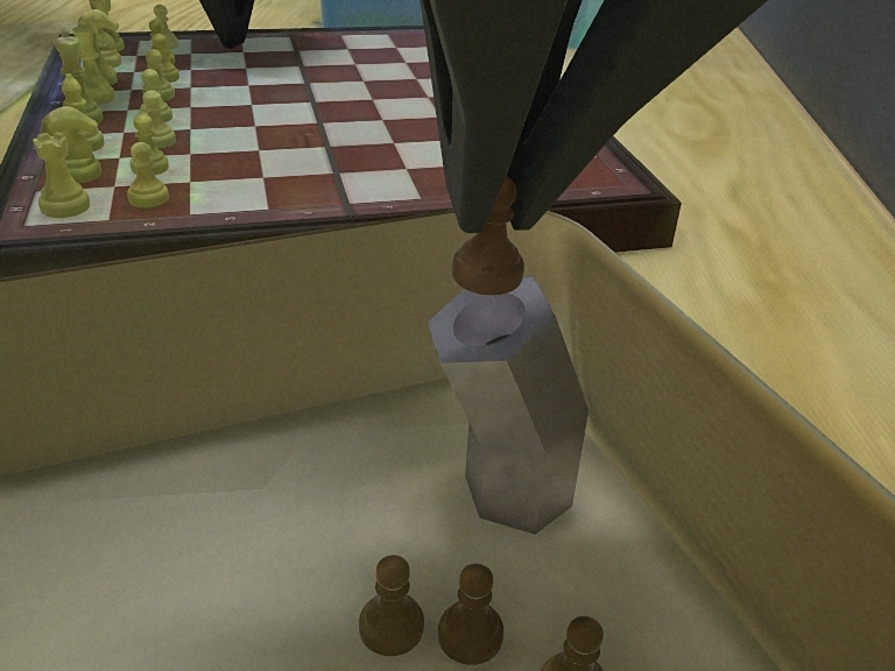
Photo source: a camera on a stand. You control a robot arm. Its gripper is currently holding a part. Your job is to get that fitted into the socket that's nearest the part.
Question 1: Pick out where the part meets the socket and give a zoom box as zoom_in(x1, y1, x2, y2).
zoom_in(310, 180, 640, 510)
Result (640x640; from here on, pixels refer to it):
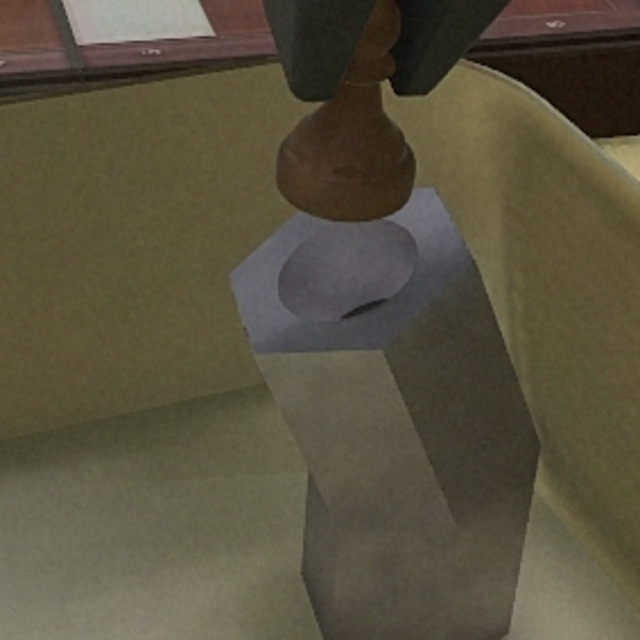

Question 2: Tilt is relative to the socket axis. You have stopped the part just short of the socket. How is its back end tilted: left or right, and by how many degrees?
Right, 23°

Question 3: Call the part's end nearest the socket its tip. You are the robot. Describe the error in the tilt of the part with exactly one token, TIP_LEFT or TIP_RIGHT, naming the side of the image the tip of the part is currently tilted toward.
TIP_LEFT

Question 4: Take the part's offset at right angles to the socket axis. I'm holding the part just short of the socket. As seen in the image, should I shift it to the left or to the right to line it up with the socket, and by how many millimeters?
To the left, 3 mm

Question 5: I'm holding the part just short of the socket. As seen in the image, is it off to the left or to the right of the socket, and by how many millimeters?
To the right, 3 mm

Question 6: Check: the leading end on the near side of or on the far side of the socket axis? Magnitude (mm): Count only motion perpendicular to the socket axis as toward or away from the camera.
9 mm to the near side

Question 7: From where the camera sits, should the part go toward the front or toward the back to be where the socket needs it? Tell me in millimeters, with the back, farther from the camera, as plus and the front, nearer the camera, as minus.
+9 mm

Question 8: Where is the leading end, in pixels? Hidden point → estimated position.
[343, 185]

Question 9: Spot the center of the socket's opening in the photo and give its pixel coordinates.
[346, 268]

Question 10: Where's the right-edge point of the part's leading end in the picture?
[410, 181]

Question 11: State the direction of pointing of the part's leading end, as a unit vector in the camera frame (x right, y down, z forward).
[-0.06, 0.80, 0.60]

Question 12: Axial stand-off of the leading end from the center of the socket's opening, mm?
16 mm

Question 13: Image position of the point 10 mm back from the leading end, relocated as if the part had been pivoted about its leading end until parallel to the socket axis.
[310, 104]

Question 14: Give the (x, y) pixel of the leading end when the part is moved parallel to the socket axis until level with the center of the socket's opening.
[392, 306]
